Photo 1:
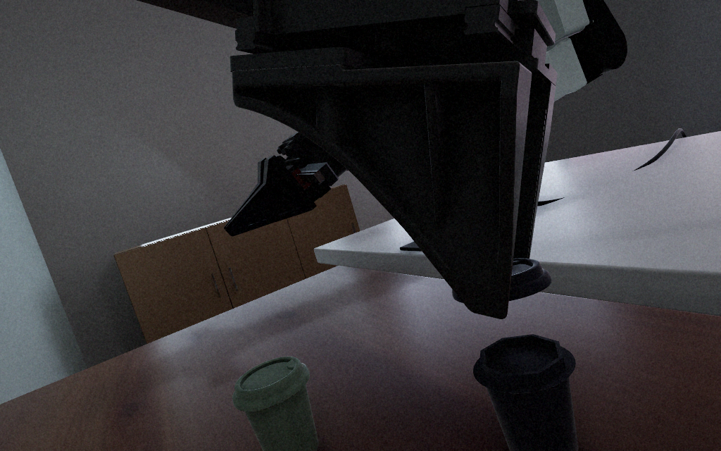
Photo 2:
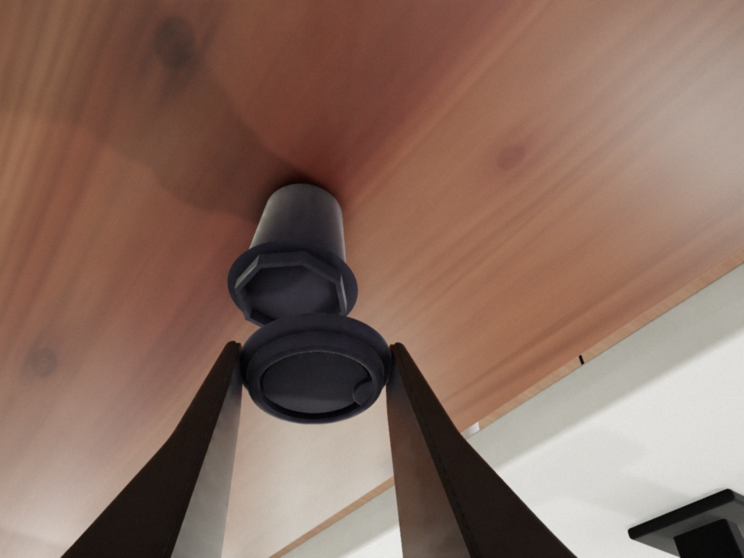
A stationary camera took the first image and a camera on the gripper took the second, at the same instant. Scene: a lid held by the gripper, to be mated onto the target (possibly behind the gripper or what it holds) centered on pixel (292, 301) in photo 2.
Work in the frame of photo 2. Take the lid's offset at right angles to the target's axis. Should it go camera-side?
No.
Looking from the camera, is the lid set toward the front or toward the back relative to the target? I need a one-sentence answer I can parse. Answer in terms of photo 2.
It is set toward the front.
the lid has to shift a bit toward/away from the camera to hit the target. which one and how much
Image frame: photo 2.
away, 3.5 mm
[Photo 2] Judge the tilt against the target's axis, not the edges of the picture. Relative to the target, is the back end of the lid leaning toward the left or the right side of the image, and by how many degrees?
Toward the right side, 4 degrees
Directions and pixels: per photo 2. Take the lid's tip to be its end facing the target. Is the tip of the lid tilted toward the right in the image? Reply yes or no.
no
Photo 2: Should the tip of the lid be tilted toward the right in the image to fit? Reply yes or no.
yes
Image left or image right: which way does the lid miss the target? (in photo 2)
Image right
